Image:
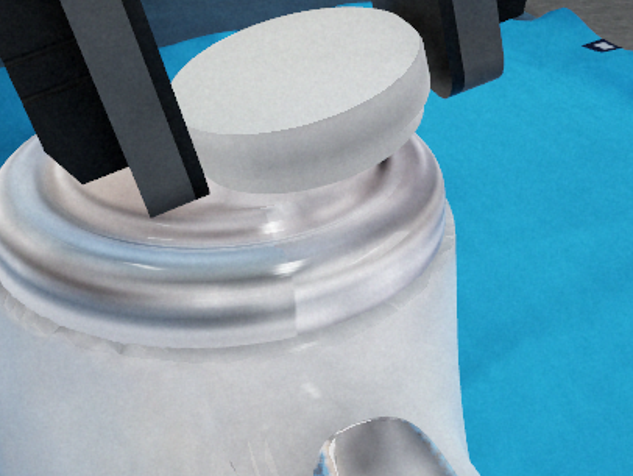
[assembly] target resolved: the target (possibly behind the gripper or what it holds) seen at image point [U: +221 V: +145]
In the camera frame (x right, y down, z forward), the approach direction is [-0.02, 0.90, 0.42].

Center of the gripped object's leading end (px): (309, 126)
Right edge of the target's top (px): (382, 141)
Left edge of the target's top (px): (54, 149)
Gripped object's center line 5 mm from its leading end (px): (299, 89)
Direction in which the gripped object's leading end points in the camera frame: [0.21, 0.84, 0.50]
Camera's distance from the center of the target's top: 12.1 cm
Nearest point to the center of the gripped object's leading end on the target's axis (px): (219, 111)
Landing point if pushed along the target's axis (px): (310, 161)
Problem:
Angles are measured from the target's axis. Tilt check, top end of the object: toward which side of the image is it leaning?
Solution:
Left
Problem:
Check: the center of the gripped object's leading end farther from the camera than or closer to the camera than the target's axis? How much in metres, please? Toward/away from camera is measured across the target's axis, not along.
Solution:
Closer, 0.0049 m
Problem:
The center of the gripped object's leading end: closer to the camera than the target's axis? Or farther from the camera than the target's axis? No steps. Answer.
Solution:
Closer
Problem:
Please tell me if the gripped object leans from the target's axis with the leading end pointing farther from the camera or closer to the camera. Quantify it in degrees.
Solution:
Farther, 4°
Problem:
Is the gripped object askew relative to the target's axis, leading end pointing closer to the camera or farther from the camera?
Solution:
Farther
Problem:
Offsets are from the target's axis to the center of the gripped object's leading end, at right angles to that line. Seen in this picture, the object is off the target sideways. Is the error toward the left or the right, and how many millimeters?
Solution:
Toward the right, 10.6 mm
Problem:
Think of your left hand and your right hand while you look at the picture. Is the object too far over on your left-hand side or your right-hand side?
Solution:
It's too far over on the right-hand side.
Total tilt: 15°
